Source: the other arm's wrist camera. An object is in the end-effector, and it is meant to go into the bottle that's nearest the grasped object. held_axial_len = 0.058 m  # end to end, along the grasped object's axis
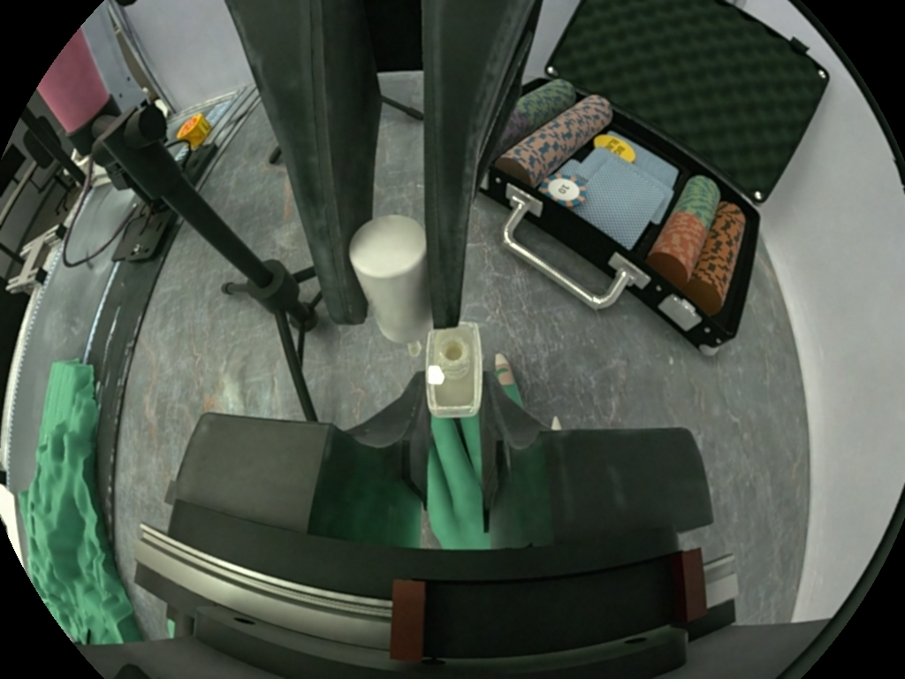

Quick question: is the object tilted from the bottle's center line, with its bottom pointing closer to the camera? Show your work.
If it were straight, the object would be seen about 19° from end-on
It's seen about 22° from end-on
Its back end leans 22 - 19 = 3° farther from the camera, so its bottom points closer to the camera
So: yes
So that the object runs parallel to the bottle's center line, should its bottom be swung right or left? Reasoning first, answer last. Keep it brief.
Bottom at (415, 353)
50 mm back along its center line: (394, 266)
If it were straight, that would be at (384, 278)
The difference has a component of 12.3 px right
At about 4.86 px/mm, that's 12.3 / 4.86 = 2.5 mm
Its back end leans asin(2.5 / 50) = 3° that way, so its bottom points left
So: right
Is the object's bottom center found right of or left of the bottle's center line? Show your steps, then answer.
Bottom at (415, 353), bottle at (453, 350)
Gap along the axis ≈ 1.5 mm
Pushed straight in, it lands at (416, 354)
Its miss has a component of 36.9 px left
Scale that way ≈ 2.91 px/mm
Offset = 36.9 / 2.91 = 12.7 mm
So: left
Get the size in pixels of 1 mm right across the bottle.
2.9
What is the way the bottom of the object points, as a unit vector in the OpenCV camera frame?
[-0.01, 0.39, 0.92]
